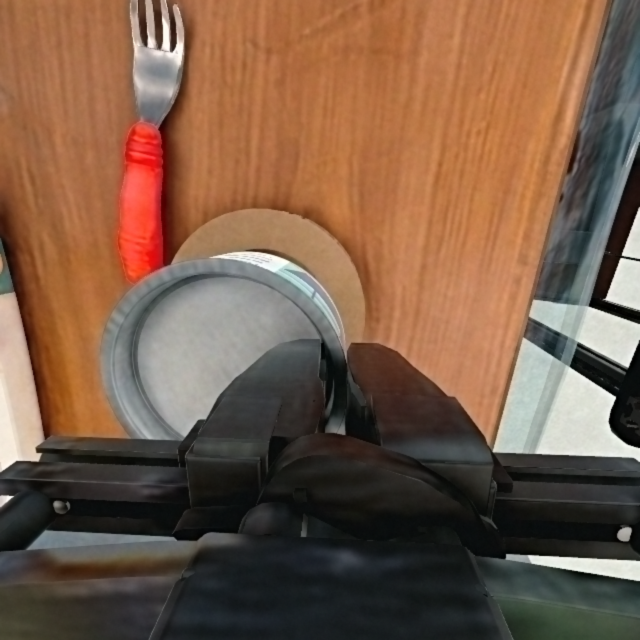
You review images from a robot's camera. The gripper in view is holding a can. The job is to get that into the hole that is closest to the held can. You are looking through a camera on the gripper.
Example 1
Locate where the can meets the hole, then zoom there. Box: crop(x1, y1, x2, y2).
crop(130, 120, 480, 470)
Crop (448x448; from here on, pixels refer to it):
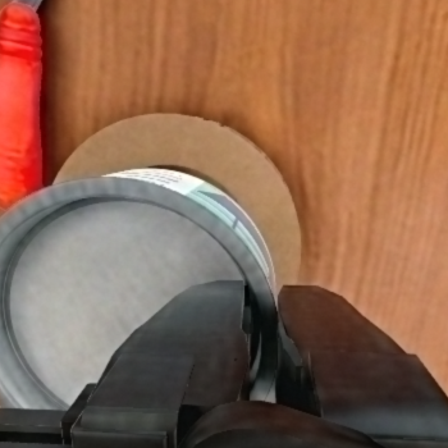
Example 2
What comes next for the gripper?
Move the can 10.0 mm left and 5.2 mm toward the bottom of the picture. Then guide it straight in.
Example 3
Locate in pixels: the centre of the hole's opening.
(169, 250)
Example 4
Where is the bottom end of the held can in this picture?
(157, 287)
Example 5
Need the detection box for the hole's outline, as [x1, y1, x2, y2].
[86, 165, 253, 327]
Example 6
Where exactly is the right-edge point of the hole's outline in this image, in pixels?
(254, 252)
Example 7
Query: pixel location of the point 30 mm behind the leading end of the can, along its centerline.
(120, 336)
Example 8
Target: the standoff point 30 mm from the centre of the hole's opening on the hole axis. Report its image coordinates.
(149, 274)
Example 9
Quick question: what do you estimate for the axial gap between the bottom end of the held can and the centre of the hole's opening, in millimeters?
56.5 mm
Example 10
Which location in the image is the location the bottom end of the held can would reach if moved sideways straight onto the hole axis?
(123, 304)
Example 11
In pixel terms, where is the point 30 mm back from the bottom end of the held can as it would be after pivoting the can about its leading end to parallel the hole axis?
(120, 337)
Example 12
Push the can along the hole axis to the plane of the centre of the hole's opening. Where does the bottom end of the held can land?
(193, 238)
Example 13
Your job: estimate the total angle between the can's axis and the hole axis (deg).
0 deg
